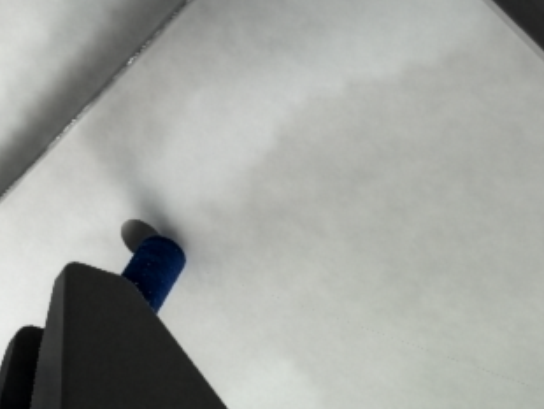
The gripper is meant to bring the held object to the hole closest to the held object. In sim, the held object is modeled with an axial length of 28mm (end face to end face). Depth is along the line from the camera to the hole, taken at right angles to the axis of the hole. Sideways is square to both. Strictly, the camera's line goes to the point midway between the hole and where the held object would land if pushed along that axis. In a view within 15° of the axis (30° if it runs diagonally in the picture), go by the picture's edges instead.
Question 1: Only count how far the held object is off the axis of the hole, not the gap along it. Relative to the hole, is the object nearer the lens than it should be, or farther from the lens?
Nearer
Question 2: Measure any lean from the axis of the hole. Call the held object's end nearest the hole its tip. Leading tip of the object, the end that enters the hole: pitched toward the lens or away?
Away
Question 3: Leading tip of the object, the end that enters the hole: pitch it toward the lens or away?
Toward the lens
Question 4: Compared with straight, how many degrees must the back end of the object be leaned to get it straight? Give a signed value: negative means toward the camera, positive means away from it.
+11°
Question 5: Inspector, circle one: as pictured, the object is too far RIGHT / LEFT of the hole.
Right
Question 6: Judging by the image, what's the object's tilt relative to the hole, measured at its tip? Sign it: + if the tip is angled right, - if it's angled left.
-5°
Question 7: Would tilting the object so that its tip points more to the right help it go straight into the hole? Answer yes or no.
yes
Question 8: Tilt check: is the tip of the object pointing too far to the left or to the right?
left
